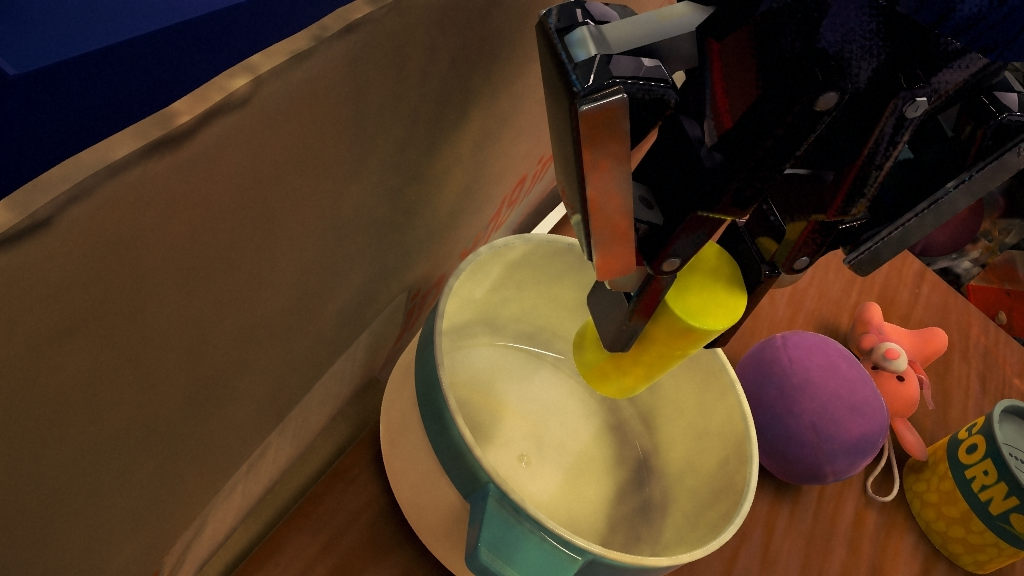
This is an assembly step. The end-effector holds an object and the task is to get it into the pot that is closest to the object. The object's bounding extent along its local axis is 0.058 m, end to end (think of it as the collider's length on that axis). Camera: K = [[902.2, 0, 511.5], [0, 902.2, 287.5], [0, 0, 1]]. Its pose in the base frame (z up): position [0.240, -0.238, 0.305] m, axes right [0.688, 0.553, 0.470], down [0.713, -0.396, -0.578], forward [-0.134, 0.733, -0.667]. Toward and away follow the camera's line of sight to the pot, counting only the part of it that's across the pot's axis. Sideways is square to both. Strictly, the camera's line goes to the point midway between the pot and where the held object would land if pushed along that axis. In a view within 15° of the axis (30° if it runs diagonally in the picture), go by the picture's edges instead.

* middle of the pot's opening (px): (607, 380)
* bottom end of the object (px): (612, 356)
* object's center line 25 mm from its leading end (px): (647, 327)
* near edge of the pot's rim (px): (505, 479)
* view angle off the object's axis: 34.3°
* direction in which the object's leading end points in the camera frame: [-0.34, 0.42, 0.84]
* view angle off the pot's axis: 48.0°
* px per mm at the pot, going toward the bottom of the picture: 3.1
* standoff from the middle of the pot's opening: 4 mm
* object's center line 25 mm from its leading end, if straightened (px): (655, 314)
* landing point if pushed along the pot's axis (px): (605, 363)

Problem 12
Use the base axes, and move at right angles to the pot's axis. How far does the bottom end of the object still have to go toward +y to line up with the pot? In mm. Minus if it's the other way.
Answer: -5

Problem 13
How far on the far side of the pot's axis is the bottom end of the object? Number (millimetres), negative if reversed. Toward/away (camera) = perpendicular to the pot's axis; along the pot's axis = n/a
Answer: 5

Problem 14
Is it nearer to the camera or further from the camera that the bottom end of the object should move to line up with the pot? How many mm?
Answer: nearer, 5 mm

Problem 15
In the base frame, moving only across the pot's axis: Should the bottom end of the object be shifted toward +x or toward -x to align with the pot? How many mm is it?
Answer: +x, 5 mm

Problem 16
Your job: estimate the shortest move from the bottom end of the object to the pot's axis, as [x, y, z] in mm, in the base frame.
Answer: [4.6, -5.4, 0.0]

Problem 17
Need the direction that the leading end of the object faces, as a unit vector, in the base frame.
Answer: [-0.04, 0.26, -0.96]

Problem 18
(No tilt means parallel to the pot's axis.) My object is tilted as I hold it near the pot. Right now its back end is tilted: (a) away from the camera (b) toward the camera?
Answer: b

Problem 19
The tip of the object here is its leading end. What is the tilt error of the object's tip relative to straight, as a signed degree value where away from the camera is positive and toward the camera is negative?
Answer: +15.0°
